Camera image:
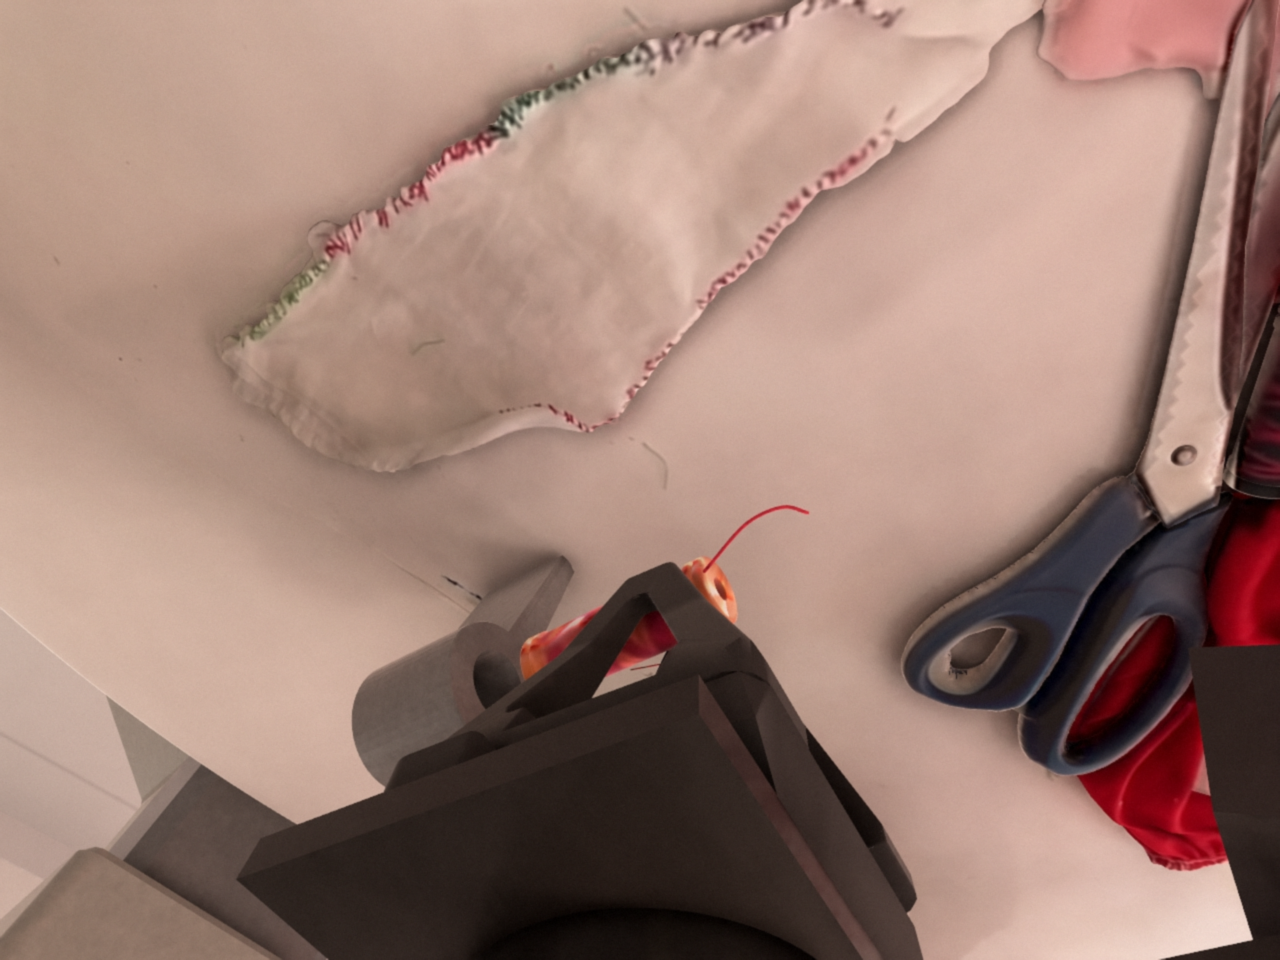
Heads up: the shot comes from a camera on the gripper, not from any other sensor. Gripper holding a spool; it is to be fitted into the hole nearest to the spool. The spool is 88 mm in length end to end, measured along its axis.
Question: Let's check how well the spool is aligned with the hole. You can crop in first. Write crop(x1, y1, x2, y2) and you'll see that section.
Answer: crop(390, 490, 780, 880)
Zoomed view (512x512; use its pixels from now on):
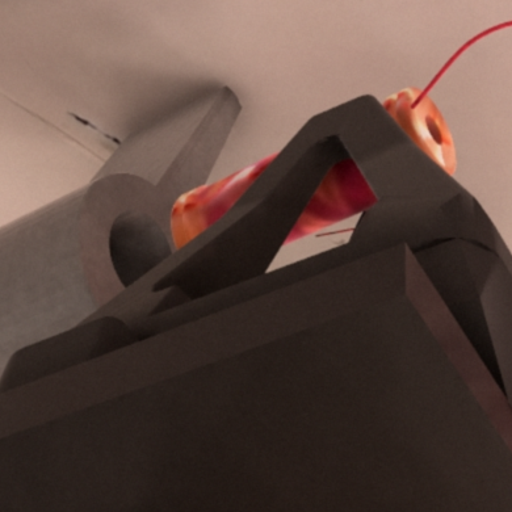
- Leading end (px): (196, 236)
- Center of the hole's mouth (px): (143, 256)
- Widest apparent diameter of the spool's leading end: 89 px
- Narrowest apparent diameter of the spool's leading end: 50 px
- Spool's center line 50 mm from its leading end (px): (392, 148)
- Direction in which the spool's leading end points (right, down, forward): [-0.82, 0.44, 0.36]
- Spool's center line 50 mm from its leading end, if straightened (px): (392, 150)
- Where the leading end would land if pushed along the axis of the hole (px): (154, 255)
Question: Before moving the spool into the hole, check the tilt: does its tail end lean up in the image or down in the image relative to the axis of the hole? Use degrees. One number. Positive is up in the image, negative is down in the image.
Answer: 1
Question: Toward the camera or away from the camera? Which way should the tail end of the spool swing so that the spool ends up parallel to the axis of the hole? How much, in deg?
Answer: 0 degrees
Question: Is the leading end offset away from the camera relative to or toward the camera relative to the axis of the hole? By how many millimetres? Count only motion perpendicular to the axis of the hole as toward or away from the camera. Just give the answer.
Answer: Away, 3.8 mm
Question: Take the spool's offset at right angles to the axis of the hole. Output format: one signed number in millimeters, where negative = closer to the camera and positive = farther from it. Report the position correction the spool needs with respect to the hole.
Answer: -3.8
